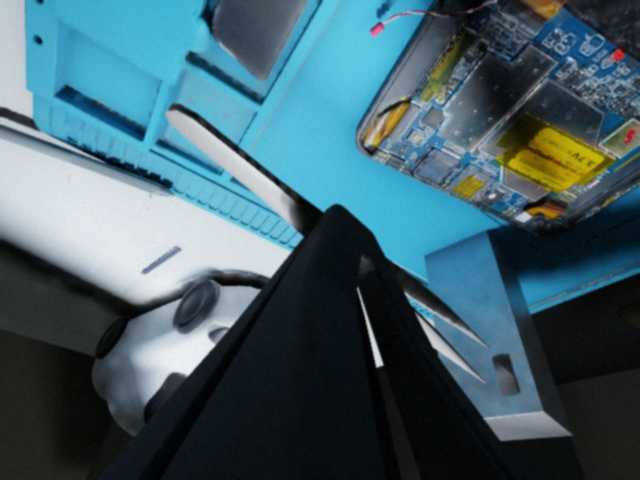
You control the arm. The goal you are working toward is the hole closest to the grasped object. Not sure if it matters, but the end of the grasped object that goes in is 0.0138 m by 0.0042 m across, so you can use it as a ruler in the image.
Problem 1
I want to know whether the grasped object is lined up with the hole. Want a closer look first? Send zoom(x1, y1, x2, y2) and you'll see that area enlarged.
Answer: zoom(410, 290, 540, 420)
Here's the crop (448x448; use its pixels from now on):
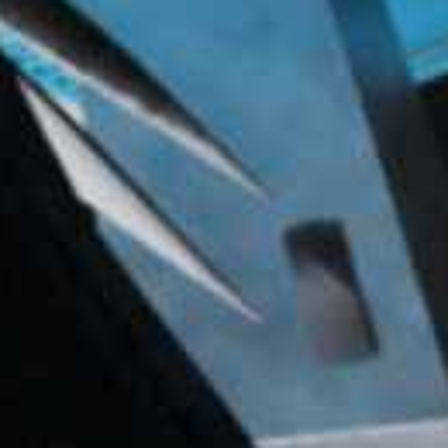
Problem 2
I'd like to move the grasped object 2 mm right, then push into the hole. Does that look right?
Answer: No. Twist the grasped object 17 deg counterclockwise, as seen from its back end. Then make that move, and guide it straight in.
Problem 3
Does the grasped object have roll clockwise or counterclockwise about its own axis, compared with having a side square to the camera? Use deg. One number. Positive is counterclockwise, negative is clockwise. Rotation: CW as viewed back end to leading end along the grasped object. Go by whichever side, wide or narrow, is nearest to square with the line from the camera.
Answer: 34
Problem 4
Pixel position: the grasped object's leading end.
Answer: [270, 260]
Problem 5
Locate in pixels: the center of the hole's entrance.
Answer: [328, 289]
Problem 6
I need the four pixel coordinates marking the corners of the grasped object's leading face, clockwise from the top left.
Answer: [271, 199], [278, 199], [269, 325], [262, 324]
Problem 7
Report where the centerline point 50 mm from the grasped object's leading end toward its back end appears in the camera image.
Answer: [32, 71]
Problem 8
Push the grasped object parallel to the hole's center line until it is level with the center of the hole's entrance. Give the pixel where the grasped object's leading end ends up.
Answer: [314, 296]
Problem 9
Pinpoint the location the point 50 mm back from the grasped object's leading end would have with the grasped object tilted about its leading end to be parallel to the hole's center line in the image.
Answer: [31, 66]
